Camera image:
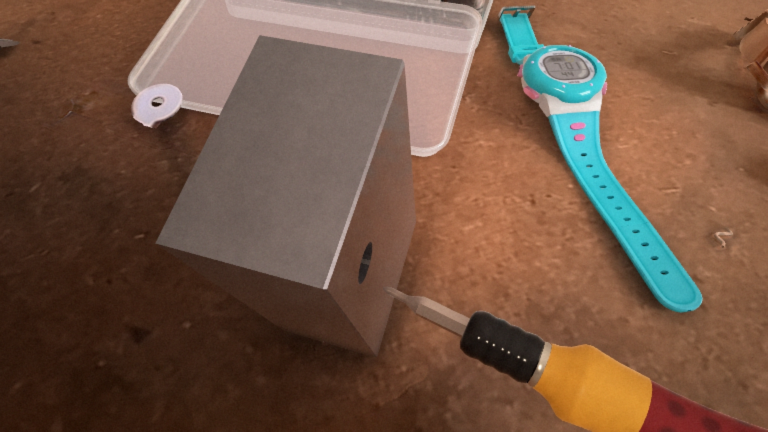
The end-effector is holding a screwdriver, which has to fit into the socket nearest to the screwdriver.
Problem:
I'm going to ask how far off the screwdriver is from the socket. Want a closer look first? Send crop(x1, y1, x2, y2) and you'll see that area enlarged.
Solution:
crop(280, 162, 550, 432)
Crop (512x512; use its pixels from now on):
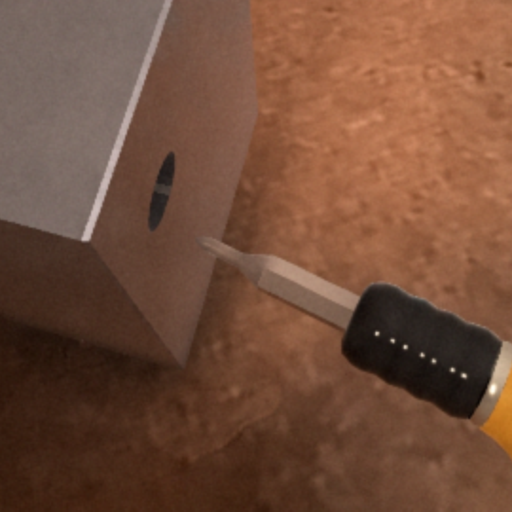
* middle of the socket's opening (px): (162,191)
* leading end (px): (195,238)
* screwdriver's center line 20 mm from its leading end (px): (354,315)
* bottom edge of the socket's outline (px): (151,232)
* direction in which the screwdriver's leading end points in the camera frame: [-0.88, -0.39, 0.26]
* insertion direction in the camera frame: [-0.96, -0.23, 0.19]
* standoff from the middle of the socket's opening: 5.6 mm
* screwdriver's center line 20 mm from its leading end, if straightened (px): (364,283)
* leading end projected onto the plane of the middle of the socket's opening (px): (150,226)
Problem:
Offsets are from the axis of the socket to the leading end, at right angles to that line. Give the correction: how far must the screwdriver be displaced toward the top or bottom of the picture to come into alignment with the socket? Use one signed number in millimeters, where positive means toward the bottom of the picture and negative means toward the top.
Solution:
-4.4 mm
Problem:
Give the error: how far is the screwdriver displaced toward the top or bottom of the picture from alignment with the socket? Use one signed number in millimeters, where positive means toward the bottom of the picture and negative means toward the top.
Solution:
+4.4 mm
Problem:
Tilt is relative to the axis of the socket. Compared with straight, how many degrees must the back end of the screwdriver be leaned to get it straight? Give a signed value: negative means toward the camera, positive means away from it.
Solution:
+3.0°
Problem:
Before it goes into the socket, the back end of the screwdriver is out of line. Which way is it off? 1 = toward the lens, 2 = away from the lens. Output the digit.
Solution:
1
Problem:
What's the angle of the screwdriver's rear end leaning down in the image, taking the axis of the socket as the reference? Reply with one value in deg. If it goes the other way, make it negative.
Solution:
10.8
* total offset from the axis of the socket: 4.6 mm
